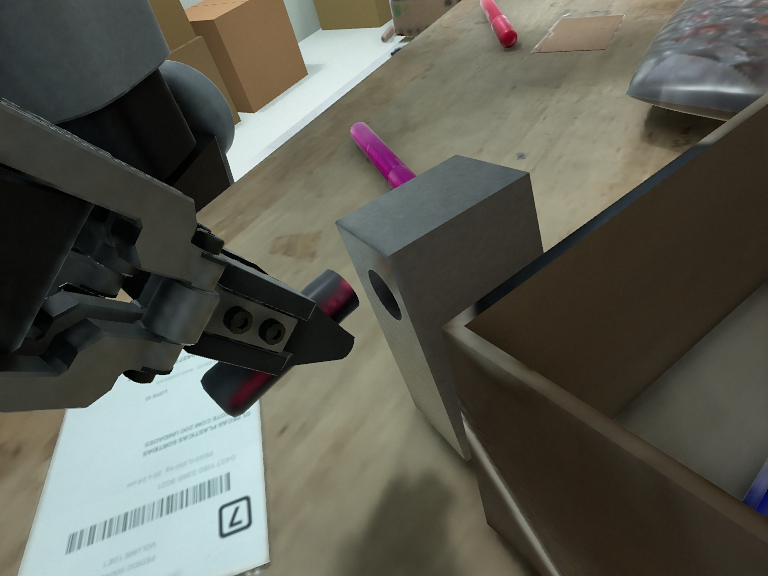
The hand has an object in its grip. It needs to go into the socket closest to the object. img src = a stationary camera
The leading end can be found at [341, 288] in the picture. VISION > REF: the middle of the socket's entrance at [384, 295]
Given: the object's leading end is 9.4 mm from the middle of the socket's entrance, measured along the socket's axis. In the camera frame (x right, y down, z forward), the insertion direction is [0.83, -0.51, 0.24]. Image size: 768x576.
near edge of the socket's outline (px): [391, 292]
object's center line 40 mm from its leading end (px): [240, 378]
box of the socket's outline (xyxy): [368, 269, 401, 320]
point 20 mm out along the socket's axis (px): [328, 329]
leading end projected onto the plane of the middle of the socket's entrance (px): [366, 273]
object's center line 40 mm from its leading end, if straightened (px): [225, 358]
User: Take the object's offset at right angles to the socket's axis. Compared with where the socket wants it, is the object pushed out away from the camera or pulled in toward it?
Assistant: Pushed out
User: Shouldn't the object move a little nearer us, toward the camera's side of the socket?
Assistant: Yes
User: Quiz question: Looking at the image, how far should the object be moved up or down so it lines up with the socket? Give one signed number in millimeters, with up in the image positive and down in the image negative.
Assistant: -8.6 mm
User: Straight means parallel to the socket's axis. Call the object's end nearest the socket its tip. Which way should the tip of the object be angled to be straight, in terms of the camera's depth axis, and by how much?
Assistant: Toward the camera, 10°
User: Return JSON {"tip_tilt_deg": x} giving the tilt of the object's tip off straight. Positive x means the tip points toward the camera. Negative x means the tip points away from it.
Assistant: {"tip_tilt_deg": -10}
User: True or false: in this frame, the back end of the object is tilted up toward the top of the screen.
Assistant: False
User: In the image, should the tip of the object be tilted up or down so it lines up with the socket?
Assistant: down
